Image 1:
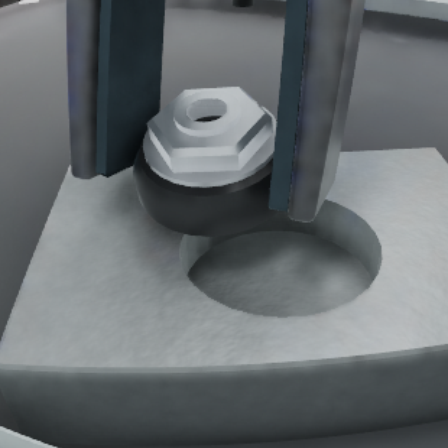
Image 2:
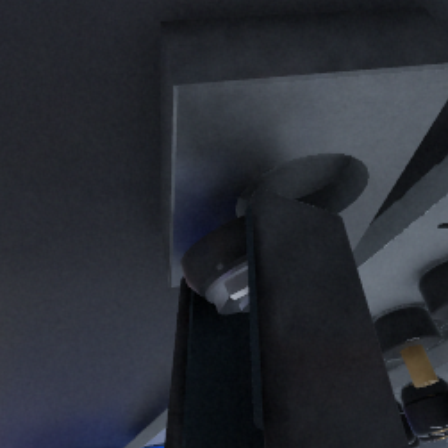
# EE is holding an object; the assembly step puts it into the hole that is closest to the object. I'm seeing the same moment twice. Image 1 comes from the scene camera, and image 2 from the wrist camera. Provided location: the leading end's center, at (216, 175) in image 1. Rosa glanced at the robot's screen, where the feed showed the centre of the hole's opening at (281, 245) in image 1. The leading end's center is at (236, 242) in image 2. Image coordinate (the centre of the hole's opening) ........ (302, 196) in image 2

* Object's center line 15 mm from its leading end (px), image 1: (206, 109)
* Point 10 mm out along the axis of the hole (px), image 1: (283, 193)
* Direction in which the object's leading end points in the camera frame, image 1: [0.13, 0.76, 0.63]
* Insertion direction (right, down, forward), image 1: [0.05, 0.89, 0.46]
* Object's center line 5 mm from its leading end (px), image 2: (245, 260)
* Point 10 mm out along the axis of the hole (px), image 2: (316, 233)
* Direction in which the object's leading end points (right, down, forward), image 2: [-0.39, -0.74, 0.54]
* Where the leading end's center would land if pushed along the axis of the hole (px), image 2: (232, 226)
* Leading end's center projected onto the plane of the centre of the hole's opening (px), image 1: (217, 195)

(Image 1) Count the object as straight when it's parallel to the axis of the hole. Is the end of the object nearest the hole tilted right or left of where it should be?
right

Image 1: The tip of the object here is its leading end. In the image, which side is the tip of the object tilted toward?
Right

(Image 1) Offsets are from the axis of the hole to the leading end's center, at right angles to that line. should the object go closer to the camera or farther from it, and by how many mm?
closer to the camera, 15.6 mm

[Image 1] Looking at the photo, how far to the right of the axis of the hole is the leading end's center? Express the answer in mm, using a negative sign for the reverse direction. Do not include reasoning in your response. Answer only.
-11.2

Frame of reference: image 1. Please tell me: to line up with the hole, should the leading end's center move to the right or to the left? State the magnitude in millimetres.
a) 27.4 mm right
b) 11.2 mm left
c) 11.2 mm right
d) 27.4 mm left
c

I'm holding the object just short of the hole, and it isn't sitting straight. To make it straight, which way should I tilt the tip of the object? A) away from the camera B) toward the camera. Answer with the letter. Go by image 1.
B

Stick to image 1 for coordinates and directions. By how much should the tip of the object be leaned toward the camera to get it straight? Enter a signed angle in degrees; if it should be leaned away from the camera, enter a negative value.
13°

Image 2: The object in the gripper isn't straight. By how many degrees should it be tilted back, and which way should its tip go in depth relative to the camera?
8°, tip away from the camera

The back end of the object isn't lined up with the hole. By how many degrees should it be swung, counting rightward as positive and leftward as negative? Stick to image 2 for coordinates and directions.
-10°

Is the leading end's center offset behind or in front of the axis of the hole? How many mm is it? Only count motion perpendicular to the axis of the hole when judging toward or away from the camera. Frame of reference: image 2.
Behind, 4.4 mm
